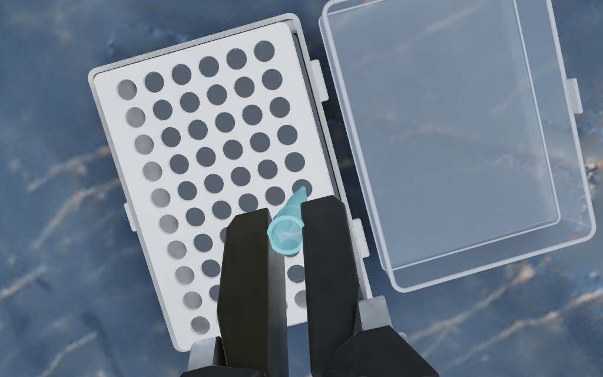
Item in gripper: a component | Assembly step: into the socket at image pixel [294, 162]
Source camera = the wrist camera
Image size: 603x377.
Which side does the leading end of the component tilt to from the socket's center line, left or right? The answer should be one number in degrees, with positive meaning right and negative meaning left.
1
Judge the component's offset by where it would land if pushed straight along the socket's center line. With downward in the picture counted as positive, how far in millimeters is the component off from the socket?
+6.6 mm
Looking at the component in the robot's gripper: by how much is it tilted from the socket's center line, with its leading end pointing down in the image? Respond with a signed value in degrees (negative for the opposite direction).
1
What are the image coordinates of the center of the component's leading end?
(303, 188)
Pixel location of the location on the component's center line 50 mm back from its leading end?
(292, 217)
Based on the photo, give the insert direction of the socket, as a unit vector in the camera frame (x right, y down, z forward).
[0.03, -0.16, 0.99]
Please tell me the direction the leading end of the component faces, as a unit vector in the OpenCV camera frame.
[0.06, -0.15, 0.99]
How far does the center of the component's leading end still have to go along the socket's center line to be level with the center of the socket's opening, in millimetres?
Hard to tell from nearly end-on: about 2 to 26 mm. A side view would help.
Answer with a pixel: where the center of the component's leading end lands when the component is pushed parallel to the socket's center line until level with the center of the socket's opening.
(304, 180)
